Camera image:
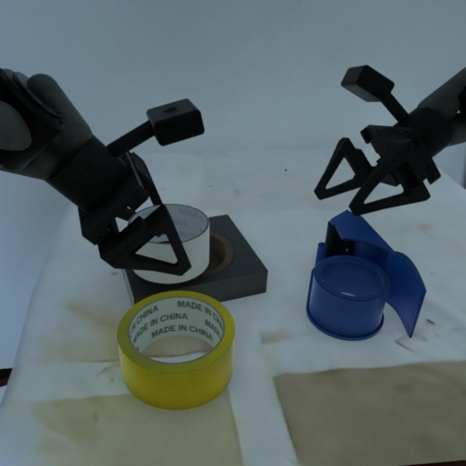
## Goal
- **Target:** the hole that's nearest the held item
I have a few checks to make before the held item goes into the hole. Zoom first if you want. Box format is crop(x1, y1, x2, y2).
crop(60, 190, 260, 390)
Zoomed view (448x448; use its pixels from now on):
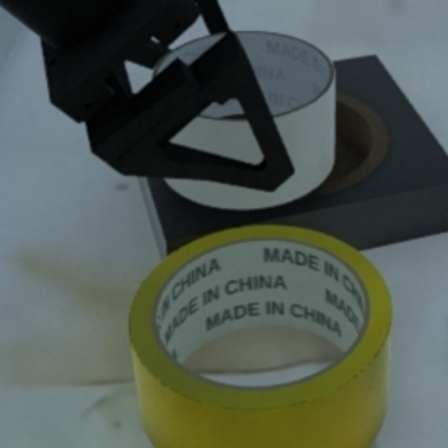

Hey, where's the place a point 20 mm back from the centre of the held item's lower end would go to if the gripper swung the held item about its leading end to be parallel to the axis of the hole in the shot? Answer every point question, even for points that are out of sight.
(246, 121)

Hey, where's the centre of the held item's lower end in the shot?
(247, 156)

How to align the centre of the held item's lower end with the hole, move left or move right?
Right

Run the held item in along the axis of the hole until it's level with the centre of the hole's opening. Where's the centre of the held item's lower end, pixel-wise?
(248, 162)

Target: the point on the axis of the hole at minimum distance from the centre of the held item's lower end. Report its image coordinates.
(287, 132)

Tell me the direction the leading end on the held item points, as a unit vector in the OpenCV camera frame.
[-0.03, 0.85, 0.52]

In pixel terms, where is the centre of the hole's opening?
(288, 137)

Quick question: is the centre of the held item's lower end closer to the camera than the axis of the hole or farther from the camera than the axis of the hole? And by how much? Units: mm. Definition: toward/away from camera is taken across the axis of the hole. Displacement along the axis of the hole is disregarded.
Closer, 18.7 mm

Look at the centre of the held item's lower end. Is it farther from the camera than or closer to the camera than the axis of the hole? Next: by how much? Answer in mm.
Closer, 18.7 mm

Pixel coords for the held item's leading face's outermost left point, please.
(159, 160)

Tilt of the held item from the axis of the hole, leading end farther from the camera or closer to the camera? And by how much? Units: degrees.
Closer, 0.9°

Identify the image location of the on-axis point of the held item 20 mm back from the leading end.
(246, 120)

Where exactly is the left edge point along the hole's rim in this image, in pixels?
(201, 141)
